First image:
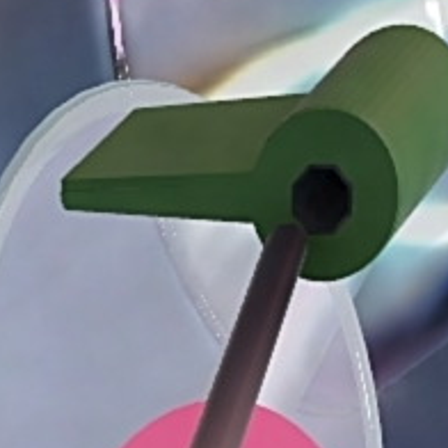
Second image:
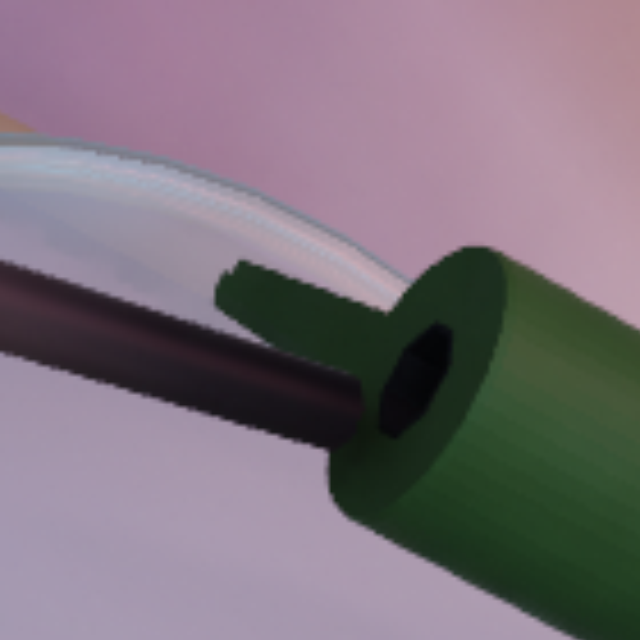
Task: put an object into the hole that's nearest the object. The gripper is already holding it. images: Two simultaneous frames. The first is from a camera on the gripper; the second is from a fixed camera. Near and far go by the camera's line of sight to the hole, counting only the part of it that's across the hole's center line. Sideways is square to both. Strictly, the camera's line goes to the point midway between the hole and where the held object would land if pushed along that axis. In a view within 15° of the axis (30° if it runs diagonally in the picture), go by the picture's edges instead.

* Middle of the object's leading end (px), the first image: (286, 243)
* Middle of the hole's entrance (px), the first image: (321, 200)
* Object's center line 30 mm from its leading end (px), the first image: (219, 436)
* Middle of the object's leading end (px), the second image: (338, 411)
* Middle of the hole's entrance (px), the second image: (415, 380)
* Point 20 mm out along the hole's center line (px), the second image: (121, 219)
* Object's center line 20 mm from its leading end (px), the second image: (48, 320)
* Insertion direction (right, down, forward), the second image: [0.79, 0.46, 0.41]
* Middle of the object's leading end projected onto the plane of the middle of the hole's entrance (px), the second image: (365, 426)
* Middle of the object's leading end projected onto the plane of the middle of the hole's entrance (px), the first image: (294, 235)
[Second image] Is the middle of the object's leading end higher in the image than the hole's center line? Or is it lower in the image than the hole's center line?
Lower
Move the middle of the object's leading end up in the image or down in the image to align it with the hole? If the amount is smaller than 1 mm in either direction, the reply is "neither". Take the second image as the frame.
Up
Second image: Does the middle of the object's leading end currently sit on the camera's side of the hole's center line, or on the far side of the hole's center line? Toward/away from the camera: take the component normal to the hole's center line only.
Far side
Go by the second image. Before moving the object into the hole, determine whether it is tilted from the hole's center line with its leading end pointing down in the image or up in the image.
Up
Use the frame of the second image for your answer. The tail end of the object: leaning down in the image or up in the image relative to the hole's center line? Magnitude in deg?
Down, 9 degrees
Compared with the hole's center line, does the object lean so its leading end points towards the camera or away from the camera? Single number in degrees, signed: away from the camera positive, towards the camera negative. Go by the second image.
12
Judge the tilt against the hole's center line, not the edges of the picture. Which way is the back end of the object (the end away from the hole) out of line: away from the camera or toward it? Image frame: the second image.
Toward it
